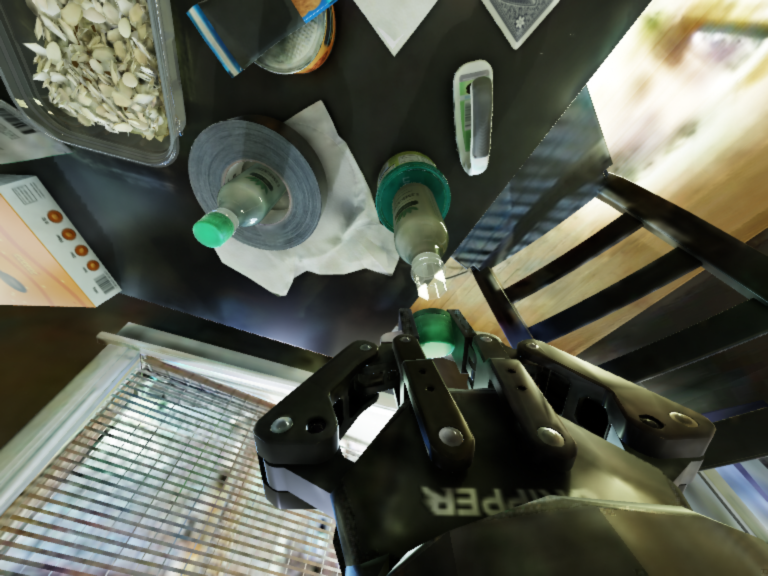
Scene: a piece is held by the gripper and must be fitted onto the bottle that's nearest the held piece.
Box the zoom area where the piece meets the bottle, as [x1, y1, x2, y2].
[360, 260, 480, 380]
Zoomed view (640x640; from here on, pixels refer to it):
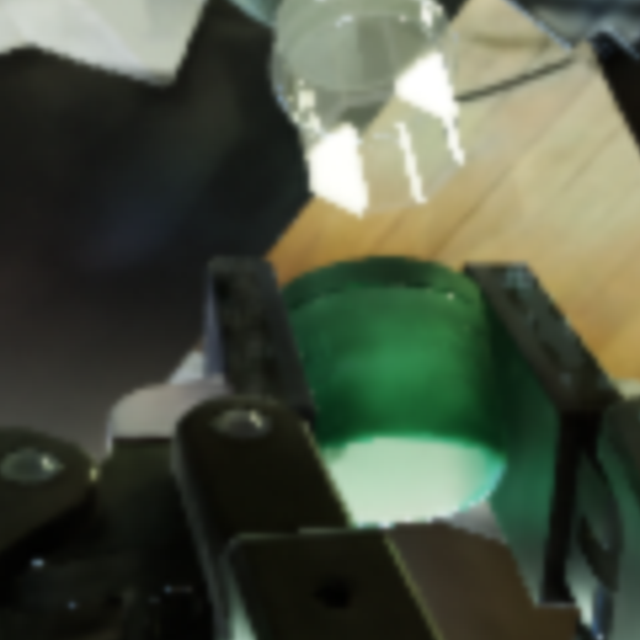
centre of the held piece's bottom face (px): [371, 313]
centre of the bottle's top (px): [383, 153]
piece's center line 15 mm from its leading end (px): [385, 433]
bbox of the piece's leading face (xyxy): [261, 255, 482, 365]
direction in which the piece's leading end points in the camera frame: [0.00, -0.80, 0.60]
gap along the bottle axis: 25 mm
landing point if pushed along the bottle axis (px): [346, 174]
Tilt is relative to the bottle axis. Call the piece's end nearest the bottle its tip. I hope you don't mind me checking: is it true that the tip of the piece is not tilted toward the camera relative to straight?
No
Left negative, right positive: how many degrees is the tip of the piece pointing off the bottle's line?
3°
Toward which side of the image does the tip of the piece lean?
Right
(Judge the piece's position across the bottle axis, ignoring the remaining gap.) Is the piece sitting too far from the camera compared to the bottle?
Yes
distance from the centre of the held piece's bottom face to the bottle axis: 6 mm
